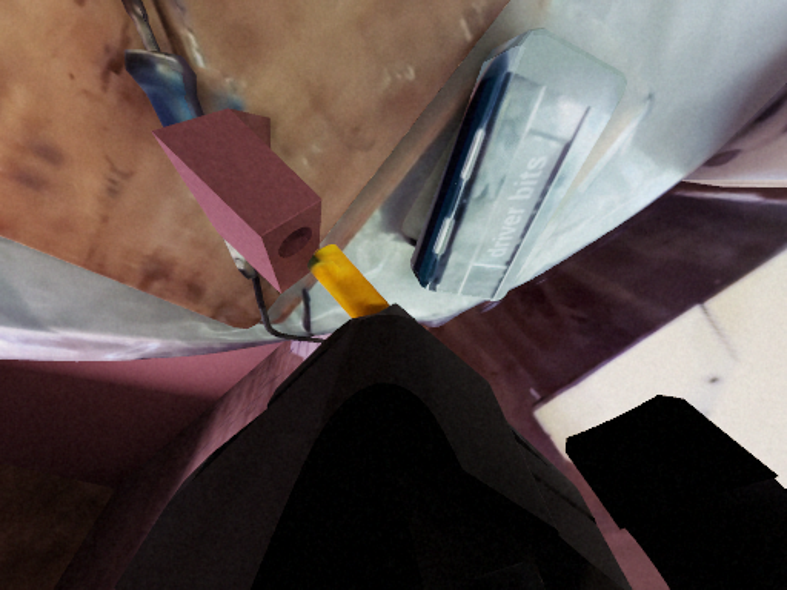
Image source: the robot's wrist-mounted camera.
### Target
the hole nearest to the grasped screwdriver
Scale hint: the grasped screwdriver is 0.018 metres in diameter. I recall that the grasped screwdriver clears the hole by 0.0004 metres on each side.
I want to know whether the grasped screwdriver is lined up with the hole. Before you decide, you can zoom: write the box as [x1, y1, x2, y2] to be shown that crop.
[230, 160, 390, 320]
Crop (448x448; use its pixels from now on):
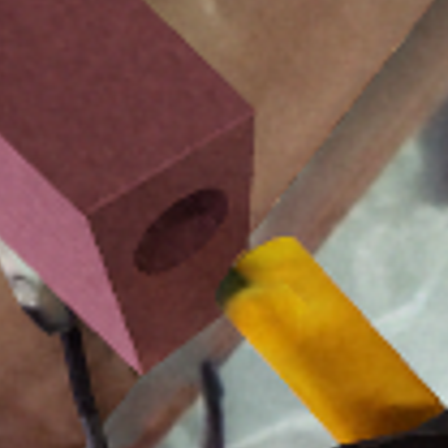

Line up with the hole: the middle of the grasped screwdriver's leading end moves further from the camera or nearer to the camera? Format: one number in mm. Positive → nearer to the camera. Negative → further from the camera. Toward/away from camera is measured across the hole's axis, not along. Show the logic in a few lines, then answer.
Leading end at [239, 252], hole at [183, 232]
Gap along the axis ≈ 5.9 mm
Pushed straight in, it lands at [215, 229]
Its miss has a component of 20.2 px further from the camera
Scale that way ≈ 2.56 px/mm
Offset = 20.2 / 2.56 = 7.9 mm
Answer: 7.9

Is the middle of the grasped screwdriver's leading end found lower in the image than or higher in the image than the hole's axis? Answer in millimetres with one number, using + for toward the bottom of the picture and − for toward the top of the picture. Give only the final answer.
-4.1

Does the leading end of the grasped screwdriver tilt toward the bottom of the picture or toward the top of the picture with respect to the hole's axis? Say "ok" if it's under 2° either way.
up
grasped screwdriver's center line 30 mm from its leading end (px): [351, 378]
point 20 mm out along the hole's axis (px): [271, 317]
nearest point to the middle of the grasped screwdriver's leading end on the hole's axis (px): [209, 257]
